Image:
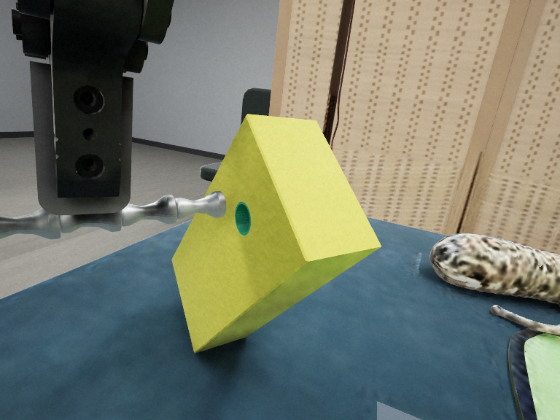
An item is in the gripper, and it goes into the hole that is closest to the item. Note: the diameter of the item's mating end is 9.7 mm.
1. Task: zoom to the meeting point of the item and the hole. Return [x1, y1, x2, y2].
[120, 120, 280, 280]
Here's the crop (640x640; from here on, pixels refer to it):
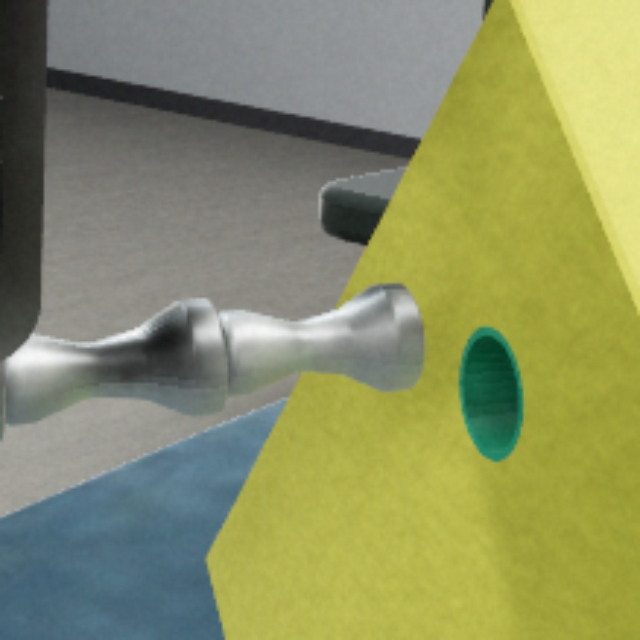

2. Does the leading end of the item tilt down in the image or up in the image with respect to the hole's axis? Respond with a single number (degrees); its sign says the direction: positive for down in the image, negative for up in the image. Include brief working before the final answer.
Leading end at (405, 336)
30 mm back along its center line: (52, 370)
If it were straight, that would be at (52, 360)
The difference has a component of 9.6 px down in the image
At about 12.72 px/mm, that's 9.6 / 12.72 = 0.8 mm
Its tail end leans asin(0.8 / 30) = 2° that way, so its leading end points up in the image
Answer: -2

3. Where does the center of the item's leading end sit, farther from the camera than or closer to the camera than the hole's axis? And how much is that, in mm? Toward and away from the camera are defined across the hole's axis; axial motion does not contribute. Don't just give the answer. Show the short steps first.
Leading end at (405, 336), hole at (490, 393)
Gap along the axis ≈ 6.7 mm
Pushed straight in, it lands at (470, 331)
Its miss has a component of 13.7 px farther from the camera
Scale that way ≈ 4.98 px/mm
Offset = 13.7 / 4.98 = 2.8 mm
Answer: 2.8 mm farther

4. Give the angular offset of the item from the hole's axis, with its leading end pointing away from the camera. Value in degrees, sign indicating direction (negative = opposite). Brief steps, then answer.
If it were straight, the item would be seen about 66° from end-on
It's seen about 66° from end-on
Its tail end leans 66 - 66 = 0°
Answer: 0

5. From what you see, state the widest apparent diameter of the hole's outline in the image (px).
117

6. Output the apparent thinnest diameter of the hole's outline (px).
55

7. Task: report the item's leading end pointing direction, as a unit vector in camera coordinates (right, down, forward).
[0.83, -0.10, 0.55]

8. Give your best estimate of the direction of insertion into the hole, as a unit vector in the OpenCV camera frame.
[0.83, -0.07, 0.56]

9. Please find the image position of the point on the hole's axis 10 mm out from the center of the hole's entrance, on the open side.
(389, 404)

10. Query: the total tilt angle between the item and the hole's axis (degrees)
2
